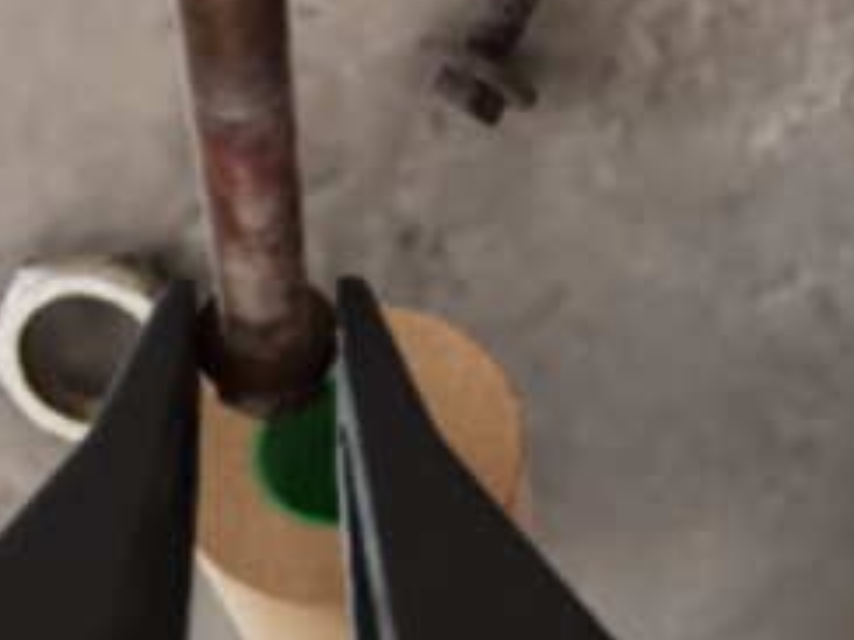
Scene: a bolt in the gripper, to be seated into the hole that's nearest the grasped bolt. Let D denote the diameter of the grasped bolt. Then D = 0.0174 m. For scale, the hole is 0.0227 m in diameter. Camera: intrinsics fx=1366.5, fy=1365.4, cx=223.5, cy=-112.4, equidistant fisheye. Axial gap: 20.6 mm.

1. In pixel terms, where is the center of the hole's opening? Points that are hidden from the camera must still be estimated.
(342, 446)

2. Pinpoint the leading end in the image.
(271, 378)

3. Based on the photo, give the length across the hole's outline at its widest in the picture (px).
169 px

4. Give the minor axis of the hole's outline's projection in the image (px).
142 px

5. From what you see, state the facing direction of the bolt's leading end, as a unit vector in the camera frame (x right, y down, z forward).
[0.08, 0.80, 0.59]

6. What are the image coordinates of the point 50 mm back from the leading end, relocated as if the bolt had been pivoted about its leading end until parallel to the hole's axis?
(174, 104)

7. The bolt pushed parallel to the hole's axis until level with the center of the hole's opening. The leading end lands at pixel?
(300, 456)

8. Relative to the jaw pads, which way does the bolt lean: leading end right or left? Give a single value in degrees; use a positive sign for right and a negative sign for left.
2

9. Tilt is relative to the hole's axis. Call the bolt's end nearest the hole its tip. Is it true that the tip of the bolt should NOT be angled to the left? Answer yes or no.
yes

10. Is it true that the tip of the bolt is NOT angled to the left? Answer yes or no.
no

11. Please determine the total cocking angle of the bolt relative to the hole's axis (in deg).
7 deg
